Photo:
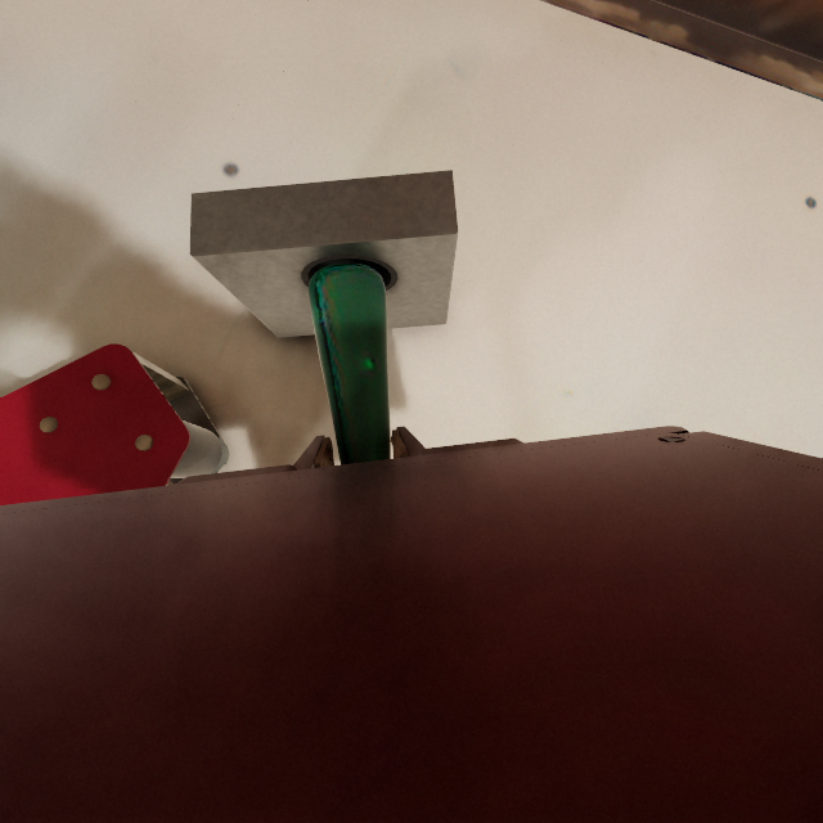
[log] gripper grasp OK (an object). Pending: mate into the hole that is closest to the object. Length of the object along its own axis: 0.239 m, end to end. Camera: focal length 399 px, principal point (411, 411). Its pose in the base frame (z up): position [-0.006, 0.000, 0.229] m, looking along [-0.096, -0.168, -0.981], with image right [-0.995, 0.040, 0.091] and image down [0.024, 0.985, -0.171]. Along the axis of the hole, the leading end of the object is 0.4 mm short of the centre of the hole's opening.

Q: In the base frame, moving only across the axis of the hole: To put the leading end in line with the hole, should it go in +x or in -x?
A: -x
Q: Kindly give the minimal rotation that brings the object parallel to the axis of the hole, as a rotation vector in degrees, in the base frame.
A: [0, 0, -3]
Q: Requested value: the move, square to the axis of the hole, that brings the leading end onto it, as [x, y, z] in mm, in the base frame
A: [-1.7, 0.0, -2.2]
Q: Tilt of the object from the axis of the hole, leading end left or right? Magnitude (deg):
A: 3 degrees left
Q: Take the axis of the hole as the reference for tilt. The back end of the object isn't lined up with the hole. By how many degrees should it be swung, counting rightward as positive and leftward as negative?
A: -3°
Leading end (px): (346, 277)
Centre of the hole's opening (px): (350, 278)
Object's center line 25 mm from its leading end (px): (352, 333)
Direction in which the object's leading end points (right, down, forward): [-0.13, -0.98, 0.16]
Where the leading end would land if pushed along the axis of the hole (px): (346, 276)
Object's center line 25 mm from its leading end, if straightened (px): (348, 333)
